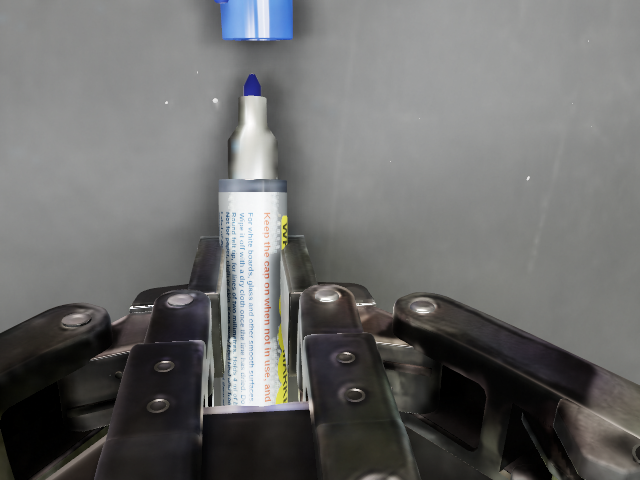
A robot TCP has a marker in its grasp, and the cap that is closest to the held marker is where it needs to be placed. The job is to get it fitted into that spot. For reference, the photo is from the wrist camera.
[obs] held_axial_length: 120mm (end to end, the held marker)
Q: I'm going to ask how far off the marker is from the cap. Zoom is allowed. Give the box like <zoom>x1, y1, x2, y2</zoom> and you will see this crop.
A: <zoom>170, 20, 320, 170</zoom>
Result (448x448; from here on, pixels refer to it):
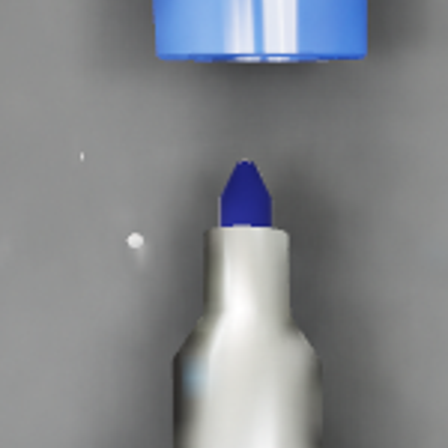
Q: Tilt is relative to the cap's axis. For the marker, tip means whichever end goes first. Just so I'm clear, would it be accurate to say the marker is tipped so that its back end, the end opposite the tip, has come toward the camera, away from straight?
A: Yes
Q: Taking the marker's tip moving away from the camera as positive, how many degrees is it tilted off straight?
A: 14.0°
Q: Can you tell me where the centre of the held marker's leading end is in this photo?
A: (245, 160)
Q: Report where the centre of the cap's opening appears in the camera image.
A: (262, 59)
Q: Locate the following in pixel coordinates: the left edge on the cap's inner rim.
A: (183, 59)
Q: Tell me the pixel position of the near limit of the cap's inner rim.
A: (263, 57)
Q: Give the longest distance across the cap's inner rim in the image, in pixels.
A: 156 px
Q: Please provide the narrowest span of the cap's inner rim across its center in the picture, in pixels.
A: 4 px
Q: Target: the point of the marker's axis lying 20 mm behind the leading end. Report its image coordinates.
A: (247, 392)
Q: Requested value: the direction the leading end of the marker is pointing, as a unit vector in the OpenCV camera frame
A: [0.00, -1.00, -0.07]
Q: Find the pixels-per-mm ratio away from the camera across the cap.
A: 0.2
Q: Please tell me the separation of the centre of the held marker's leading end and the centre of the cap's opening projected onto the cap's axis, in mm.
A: 8 mm
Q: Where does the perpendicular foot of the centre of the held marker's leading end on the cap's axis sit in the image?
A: (266, 160)
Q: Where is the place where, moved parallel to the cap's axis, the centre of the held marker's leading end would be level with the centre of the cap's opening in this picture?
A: (241, 59)
